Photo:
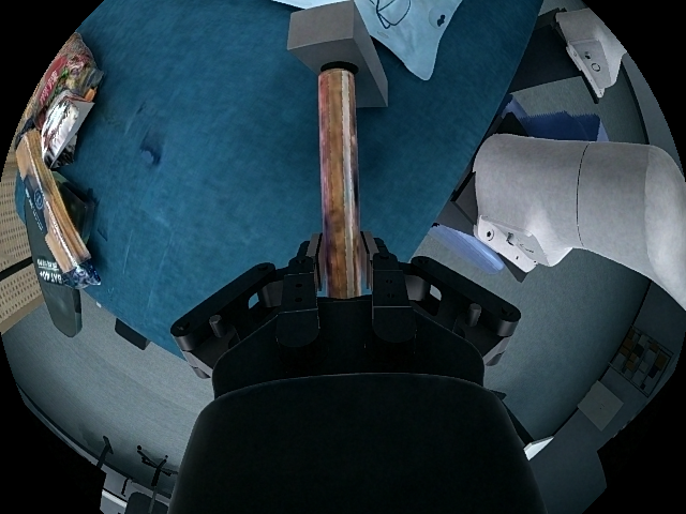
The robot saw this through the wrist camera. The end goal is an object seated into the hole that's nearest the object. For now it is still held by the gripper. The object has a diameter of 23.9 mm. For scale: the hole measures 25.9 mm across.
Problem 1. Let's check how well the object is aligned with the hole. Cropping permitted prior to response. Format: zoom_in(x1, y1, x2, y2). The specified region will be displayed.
zoom_in(260, 10, 440, 190)
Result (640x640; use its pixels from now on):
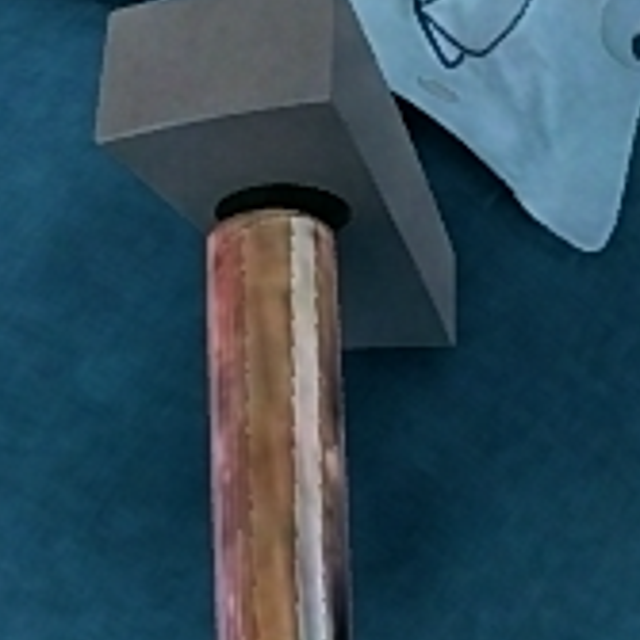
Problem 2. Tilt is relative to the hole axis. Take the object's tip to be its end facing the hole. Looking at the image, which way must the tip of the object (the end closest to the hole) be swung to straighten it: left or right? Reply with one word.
right
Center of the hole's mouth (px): (283, 213)
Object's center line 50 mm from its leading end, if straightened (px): (263, 473)
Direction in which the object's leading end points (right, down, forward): [-0.04, -0.97, -0.22]
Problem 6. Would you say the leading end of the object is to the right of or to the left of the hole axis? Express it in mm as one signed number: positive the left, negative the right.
2
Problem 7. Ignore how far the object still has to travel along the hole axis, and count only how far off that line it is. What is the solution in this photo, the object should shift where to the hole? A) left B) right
B
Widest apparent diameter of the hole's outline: 137 px
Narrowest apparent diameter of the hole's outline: 55 px
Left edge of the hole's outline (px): (214, 213)
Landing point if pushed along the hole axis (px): (270, 214)
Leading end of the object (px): (270, 234)
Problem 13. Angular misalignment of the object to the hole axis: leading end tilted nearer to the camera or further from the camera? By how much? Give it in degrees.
Further, 5°
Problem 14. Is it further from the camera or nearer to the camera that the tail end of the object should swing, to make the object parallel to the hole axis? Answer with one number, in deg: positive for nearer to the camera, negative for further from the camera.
-5
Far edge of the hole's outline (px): (282, 239)
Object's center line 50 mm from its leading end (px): (278, 468)
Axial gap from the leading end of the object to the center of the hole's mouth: 5 mm
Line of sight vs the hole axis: 63°
